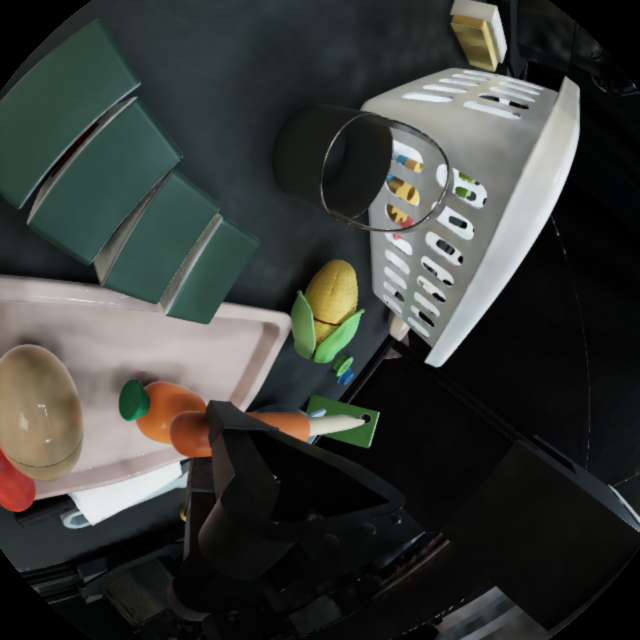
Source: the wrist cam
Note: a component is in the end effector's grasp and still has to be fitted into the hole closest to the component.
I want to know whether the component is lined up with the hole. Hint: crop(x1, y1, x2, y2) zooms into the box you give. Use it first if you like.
crop(330, 360, 430, 460)
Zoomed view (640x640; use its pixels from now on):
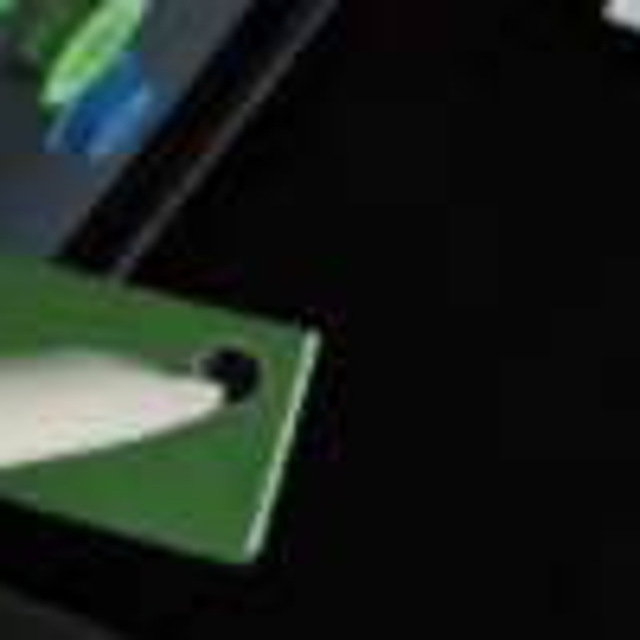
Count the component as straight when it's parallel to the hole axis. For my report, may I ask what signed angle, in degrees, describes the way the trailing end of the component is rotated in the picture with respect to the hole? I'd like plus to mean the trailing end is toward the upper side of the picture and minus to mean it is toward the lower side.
-4°
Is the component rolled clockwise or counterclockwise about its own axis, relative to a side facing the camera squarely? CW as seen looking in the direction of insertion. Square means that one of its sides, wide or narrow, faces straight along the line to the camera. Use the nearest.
clockwise
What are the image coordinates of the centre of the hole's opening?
(230, 375)
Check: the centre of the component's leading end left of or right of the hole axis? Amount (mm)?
right, 4.4 mm
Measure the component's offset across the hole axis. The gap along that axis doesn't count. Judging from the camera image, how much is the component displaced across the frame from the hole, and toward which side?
4.4 mm toward the right
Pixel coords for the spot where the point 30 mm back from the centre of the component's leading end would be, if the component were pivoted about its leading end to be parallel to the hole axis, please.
(151, 384)
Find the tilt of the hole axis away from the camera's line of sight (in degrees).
4°
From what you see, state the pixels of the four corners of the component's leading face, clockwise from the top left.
(139, 356), (225, 385), (218, 410), (132, 381)
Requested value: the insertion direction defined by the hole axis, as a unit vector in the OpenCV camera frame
[0.24, 0.35, 0.91]
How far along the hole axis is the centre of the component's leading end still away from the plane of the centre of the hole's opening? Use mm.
Can't tell exactly when looking along the axis: about 129 to 168 mm. A look from the side would settle it.
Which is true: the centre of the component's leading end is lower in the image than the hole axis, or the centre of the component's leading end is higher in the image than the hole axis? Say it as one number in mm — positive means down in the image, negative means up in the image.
1.2
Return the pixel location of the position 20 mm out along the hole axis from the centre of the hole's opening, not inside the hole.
(222, 375)
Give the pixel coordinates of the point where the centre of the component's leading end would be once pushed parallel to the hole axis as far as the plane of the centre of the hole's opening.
(250, 380)
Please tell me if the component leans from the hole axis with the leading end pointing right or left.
right
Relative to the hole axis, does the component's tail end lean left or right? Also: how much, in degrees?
left, 22°
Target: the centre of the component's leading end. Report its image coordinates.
(178, 383)
